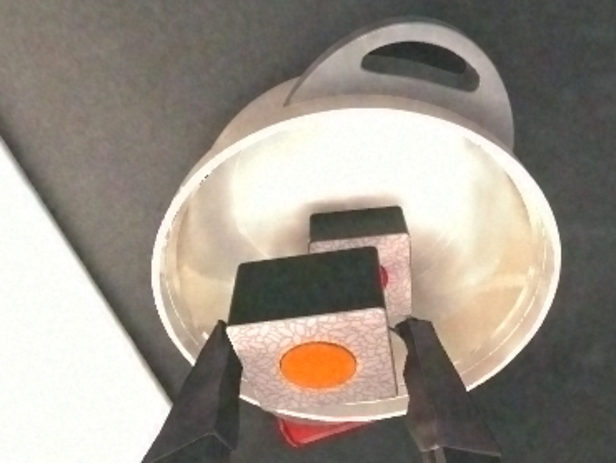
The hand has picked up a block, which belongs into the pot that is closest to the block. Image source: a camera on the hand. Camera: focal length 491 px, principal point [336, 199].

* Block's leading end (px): [318, 298]
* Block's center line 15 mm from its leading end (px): [318, 344]
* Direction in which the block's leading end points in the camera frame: [-0.03, -0.61, 0.79]
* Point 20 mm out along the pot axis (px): [363, 353]
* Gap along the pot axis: 3 mm
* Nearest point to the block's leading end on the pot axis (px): [358, 306]
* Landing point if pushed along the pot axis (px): [318, 290]
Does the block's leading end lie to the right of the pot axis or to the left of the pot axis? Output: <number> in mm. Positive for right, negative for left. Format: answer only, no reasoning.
-11
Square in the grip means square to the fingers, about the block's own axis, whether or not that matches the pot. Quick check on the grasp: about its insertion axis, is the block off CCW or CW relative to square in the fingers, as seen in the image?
CCW
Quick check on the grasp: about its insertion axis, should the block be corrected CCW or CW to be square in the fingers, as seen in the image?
CW
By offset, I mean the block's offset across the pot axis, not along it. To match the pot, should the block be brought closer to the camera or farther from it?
Farther
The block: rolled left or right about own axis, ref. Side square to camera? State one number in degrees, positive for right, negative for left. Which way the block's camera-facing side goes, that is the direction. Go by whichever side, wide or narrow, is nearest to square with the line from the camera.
-10
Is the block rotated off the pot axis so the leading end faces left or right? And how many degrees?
0°
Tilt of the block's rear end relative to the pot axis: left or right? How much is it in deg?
0°
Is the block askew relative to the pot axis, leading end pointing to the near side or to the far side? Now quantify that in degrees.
6° to the near side
